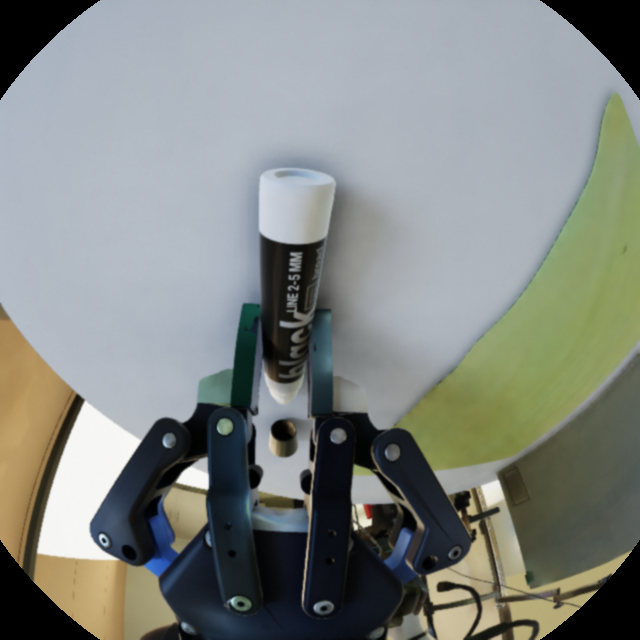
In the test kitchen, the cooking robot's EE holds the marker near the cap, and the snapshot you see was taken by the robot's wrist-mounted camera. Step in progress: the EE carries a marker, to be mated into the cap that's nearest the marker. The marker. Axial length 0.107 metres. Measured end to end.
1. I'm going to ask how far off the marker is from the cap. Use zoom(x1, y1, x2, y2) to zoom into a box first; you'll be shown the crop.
zoom(240, 340, 370, 470)
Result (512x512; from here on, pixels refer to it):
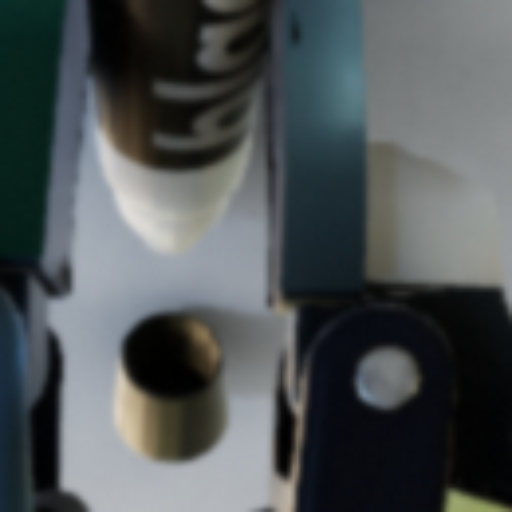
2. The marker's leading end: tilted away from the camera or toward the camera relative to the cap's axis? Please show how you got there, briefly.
Leading end at (170, 227)
30 mm back along its center line: (175, 95)
If it were straight, that would be at (173, 76)
The difference has a component of 18.2 px toward the camera
At about 6.72 px/mm, that's 18.2 / 6.72 = 2.7 mm
Its tail end leans asin(2.7 / 30) = 5° that way, so its leading end points away from the camera
Answer: Away
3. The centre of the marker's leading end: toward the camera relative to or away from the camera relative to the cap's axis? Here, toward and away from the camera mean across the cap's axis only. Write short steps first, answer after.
Leading end at (170, 227), cap at (172, 354)
Gap along the axis ≈ 32.7 mm
Pushed straight in, it lands at (169, 342)
Its miss has a component of 12.5 px away from the camera
Scale that way ≈ 5.54 px/mm
Offset = 12.5 / 5.54 = 2.3 mm
Answer: Away
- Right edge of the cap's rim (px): (219, 355)
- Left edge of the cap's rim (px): (124, 353)
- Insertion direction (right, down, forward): [-0.11, 0.77, 0.62]
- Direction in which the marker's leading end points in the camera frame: [-0.13, 0.71, 0.69]
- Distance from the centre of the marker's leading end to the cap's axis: 2.3 mm
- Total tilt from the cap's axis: 5 degrees
